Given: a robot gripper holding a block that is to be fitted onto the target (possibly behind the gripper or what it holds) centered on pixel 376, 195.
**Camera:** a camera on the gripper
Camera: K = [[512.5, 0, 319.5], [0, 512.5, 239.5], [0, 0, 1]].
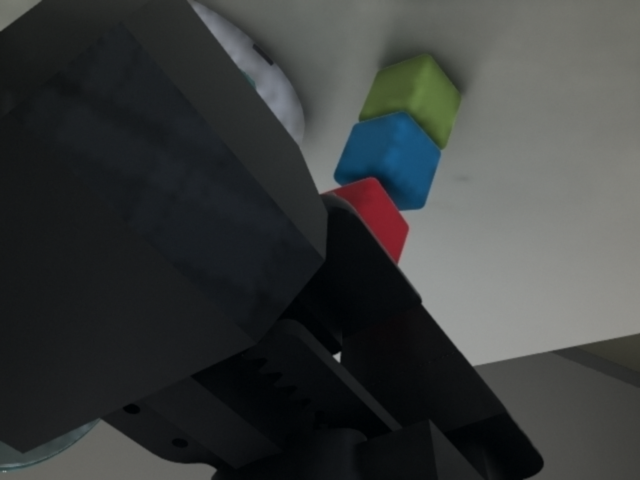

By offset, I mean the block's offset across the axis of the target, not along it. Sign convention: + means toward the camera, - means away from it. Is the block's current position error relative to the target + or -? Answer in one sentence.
The error is +.
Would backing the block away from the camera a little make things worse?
No
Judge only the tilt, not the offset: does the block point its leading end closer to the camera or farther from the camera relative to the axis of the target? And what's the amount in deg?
farther, 19 degrees
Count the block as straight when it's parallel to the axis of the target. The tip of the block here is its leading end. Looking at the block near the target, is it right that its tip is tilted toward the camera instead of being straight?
No
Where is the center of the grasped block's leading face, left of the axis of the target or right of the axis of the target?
left
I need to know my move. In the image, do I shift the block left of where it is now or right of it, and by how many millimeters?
Right of it, 3 mm
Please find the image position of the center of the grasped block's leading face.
(362, 209)
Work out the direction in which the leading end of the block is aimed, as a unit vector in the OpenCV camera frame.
[0.34, -0.71, 0.62]
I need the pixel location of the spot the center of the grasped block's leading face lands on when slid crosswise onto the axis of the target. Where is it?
(368, 218)
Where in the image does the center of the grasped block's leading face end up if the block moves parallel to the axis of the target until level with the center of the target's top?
(371, 186)
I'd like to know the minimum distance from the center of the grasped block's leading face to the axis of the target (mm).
6 mm
